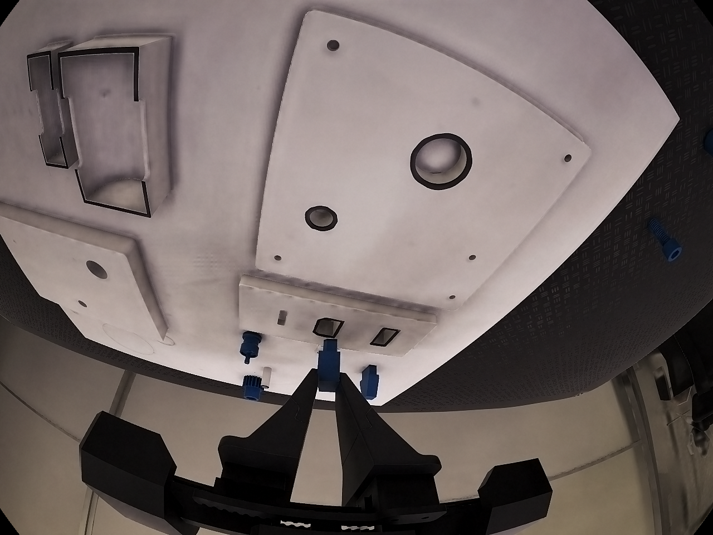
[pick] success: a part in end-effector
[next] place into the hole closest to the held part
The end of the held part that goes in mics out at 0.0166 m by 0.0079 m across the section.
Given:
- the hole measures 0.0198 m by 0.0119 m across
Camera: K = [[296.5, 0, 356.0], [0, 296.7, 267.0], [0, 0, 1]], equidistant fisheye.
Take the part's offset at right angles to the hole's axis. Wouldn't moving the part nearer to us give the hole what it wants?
Yes

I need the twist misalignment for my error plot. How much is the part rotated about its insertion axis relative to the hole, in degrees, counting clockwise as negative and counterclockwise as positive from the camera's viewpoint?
15.6°

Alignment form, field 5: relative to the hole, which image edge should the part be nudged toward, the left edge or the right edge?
Left edge
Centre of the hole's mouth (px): (327, 328)
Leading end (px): (330, 344)
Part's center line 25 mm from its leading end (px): (328, 384)
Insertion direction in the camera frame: [0.01, -0.75, 0.66]
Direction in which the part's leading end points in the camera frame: [0.01, -0.76, 0.65]
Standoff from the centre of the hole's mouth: 8.2 mm
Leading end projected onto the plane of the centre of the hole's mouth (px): (331, 333)
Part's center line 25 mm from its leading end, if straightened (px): (328, 383)
